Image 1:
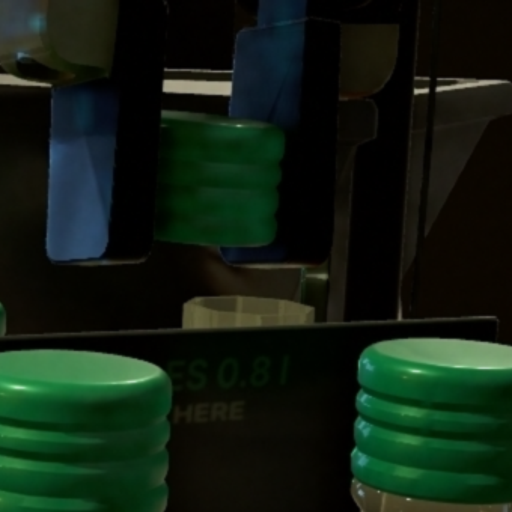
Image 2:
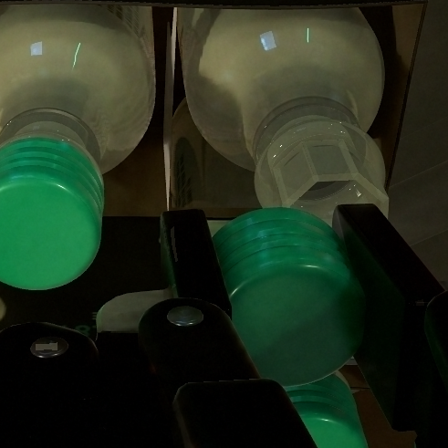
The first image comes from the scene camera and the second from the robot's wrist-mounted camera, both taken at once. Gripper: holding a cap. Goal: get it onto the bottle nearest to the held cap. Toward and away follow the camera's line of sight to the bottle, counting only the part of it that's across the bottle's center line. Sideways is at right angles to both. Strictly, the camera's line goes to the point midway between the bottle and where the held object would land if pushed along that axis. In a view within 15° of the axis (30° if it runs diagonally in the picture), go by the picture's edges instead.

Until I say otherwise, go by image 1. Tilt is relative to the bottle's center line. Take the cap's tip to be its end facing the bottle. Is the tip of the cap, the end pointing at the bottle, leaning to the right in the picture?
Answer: No

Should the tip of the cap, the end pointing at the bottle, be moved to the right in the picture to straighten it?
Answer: Yes

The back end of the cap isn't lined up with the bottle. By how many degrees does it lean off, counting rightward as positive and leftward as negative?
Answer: +3°

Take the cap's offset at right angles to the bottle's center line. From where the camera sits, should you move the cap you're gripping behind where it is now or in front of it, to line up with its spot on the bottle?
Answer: Behind

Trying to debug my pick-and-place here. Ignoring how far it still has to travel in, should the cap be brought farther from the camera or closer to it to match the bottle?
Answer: Farther

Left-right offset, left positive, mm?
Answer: 10 mm

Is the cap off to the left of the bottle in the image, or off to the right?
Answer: It's off to the left.

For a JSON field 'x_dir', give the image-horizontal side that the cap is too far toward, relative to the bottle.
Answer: left
